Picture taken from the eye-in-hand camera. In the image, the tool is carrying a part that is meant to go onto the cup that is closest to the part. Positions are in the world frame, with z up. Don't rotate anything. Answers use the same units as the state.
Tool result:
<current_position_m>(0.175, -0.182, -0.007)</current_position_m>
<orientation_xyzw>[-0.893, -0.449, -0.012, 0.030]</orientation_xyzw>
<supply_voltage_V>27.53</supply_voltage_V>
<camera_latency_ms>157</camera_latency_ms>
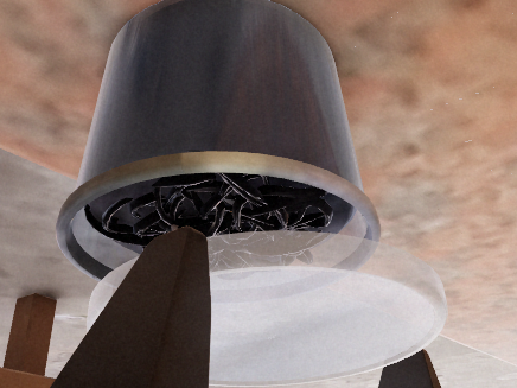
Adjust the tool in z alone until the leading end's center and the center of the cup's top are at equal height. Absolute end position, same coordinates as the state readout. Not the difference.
(0.175, -0.182, -0.024)

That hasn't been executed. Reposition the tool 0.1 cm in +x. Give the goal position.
(0.176, -0.182, -0.007)
